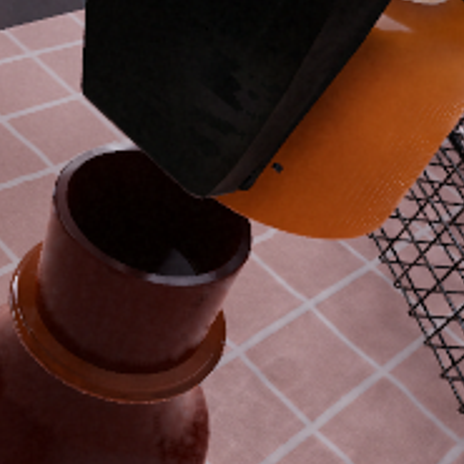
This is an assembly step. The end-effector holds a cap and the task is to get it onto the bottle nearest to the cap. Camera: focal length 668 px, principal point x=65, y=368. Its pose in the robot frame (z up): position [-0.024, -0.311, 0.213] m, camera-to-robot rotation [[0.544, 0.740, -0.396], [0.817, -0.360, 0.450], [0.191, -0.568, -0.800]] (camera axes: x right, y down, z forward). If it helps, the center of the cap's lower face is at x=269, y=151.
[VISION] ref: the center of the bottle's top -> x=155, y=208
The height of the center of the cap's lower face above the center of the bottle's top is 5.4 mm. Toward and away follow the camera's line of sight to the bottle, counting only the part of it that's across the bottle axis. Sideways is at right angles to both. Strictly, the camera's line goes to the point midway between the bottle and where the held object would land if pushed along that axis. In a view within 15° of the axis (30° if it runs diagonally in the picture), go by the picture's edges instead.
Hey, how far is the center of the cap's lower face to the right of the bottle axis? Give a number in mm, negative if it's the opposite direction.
9
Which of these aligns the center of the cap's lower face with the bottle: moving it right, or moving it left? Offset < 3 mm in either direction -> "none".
left
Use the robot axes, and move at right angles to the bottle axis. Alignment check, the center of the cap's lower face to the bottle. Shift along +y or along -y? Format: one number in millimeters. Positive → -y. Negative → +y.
15
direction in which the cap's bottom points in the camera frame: [-0.27, 0.59, 0.76]
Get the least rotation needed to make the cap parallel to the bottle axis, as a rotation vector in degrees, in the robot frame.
[5, 0, 0]
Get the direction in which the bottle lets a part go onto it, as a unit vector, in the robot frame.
[0.00, 0.00, -1.00]
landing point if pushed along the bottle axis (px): x=251, y=185
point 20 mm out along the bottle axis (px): x=218, y=50
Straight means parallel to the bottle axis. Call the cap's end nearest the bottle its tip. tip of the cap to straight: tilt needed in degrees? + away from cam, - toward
+4°
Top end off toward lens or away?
away
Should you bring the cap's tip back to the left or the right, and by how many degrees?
The right, 3°
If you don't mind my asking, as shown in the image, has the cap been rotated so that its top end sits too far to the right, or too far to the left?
Its top end sits 3° too far to the right.
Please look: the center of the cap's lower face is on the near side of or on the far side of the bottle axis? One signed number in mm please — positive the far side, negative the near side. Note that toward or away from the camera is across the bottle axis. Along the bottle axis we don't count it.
12
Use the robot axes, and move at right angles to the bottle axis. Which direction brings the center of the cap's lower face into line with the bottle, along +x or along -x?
-x
